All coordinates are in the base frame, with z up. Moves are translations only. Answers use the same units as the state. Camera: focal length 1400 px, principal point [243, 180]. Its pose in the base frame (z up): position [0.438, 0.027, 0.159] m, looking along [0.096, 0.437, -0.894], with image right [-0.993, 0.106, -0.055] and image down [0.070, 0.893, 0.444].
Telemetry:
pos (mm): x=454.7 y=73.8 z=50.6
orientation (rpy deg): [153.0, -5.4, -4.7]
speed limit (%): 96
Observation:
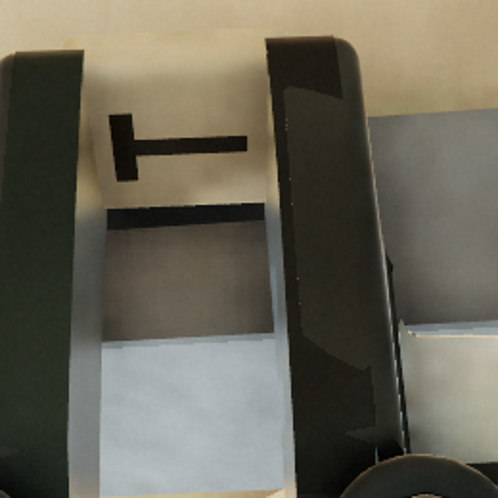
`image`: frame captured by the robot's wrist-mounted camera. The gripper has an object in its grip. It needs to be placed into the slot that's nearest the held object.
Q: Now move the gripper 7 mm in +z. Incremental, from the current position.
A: x=0.0 y=0.0 z=7.0
